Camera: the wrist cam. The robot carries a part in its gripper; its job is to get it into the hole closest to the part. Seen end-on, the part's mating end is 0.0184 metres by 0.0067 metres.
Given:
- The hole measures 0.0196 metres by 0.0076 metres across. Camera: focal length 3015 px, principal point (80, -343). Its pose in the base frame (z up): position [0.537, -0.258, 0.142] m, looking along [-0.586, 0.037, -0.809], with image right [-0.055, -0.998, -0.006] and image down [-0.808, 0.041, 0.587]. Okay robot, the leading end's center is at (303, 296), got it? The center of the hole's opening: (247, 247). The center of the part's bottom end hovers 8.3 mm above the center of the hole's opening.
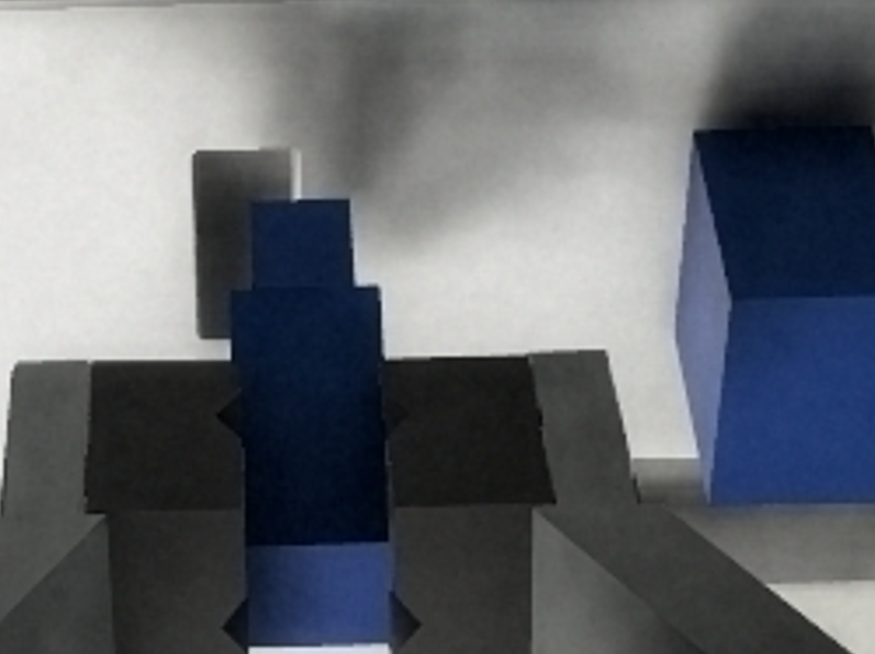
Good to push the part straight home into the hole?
No. Move the part 3.7 mm to the left and 3.7 mm away from the viewer. Then push it straight in.
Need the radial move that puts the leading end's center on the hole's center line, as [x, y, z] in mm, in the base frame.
[-3.8, 3.6, 0.0]
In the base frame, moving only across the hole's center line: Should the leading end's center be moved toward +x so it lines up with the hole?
No
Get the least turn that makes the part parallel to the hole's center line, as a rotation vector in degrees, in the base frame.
[1, -2, 0]
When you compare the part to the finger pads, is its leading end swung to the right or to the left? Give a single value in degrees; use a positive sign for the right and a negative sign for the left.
0
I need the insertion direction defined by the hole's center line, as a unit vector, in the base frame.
[0.00, 0.00, -1.00]
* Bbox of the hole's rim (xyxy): [190, 148, 302, 340]
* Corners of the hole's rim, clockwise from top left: (190, 152), (298, 148), (302, 337), (199, 340)
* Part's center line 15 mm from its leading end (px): (311, 467)
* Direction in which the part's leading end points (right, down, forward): [0.02, -0.56, 0.82]
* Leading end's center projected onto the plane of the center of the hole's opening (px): (297, 208)
